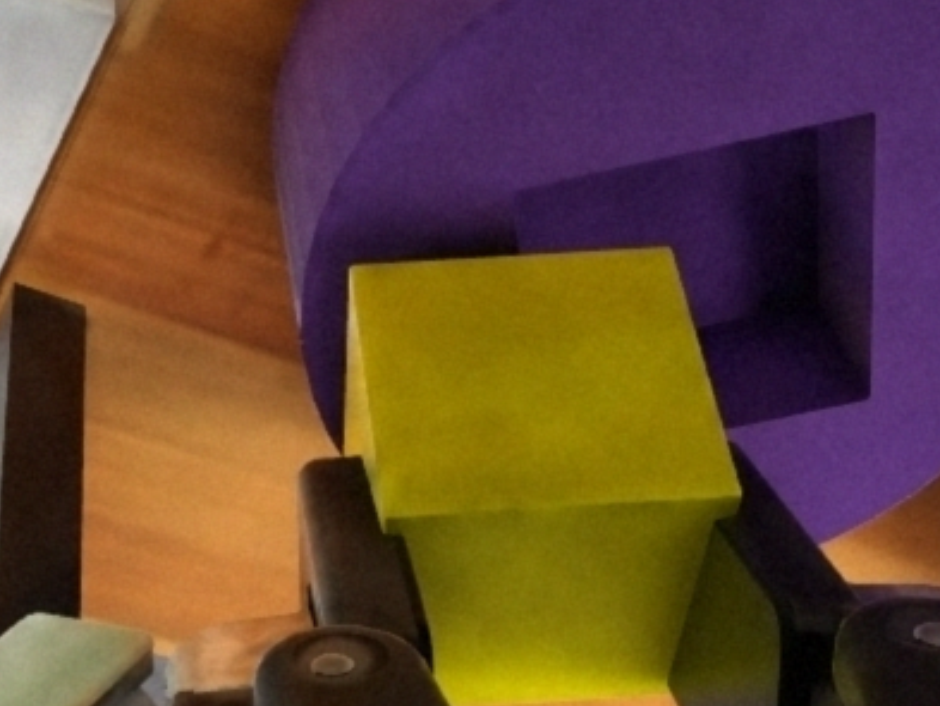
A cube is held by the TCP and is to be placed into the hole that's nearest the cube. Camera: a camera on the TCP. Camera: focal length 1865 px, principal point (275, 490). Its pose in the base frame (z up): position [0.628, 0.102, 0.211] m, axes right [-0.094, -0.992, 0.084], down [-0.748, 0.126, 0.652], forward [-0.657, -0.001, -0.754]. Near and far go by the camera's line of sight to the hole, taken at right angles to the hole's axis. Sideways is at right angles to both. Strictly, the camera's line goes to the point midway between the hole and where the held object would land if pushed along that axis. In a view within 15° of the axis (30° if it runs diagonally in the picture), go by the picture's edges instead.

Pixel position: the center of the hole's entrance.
(700, 301)
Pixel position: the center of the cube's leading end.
(497, 367)
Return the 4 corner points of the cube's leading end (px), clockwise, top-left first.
(350, 264), (671, 246), (625, 456), (342, 473)
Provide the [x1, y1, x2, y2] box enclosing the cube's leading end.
[342, 246, 671, 473]
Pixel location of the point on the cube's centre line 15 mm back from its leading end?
(521, 490)
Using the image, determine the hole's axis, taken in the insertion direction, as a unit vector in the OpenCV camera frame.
[-0.08, -0.65, 0.75]
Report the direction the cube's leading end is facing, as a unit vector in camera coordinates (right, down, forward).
[-0.07, -0.78, 0.62]
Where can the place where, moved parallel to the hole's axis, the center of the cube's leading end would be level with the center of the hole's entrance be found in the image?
(490, 345)
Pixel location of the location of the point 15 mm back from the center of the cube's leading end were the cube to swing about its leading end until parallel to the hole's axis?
(526, 468)
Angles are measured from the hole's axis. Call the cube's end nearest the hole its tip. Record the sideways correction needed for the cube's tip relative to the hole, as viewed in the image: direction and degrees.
Left, 5°
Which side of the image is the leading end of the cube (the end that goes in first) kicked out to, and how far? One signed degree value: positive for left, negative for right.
-5°
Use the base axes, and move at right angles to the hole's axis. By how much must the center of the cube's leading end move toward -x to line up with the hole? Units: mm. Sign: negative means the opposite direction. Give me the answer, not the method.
-2.1
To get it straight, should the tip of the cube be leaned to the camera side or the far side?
Lean it 10° to the far side.
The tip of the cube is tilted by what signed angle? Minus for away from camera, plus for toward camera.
+10°
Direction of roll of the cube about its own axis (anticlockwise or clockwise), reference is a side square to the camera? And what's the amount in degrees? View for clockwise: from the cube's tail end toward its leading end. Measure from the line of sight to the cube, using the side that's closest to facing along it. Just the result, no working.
clockwise, 12°
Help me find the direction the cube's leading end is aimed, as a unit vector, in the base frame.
[0.19, -0.03, -0.98]
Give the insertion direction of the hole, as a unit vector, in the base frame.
[0.00, 0.00, -1.00]
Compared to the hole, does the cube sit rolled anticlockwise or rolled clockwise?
clockwise
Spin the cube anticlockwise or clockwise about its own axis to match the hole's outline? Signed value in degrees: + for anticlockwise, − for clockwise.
10
